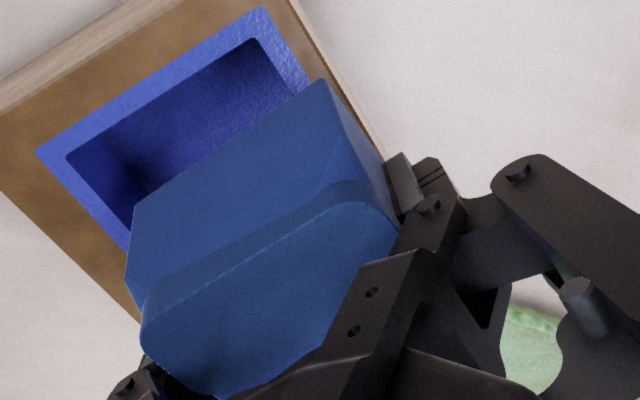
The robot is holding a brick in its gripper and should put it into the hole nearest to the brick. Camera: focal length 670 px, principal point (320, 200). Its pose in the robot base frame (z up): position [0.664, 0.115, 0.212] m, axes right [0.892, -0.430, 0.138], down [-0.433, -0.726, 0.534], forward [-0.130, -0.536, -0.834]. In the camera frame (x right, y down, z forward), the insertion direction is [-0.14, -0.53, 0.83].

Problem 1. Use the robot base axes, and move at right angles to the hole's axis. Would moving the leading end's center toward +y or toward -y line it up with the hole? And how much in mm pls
+y, 13 mm
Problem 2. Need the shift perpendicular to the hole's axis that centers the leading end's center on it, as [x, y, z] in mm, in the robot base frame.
[-14.8, 13.3, 0.0]
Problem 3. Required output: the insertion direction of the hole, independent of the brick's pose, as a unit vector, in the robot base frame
[0.00, 0.00, -1.00]
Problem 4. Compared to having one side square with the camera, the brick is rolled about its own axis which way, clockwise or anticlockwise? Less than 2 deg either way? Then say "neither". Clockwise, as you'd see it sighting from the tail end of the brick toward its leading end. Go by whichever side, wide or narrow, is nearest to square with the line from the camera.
Anticlockwise
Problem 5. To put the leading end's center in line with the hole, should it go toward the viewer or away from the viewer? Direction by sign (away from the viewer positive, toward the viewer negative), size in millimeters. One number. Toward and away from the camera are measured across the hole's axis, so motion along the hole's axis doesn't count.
-6
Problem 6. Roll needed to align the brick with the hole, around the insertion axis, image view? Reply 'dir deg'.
cw 4
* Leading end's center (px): (290, 222)
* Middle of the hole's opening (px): (222, 185)
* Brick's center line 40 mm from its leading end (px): (308, 318)
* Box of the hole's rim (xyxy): [56, 35, 369, 304]
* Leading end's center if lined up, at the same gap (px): (222, 211)
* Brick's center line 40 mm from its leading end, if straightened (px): (307, 316)
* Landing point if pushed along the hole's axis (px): (286, 196)
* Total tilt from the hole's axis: 1 deg
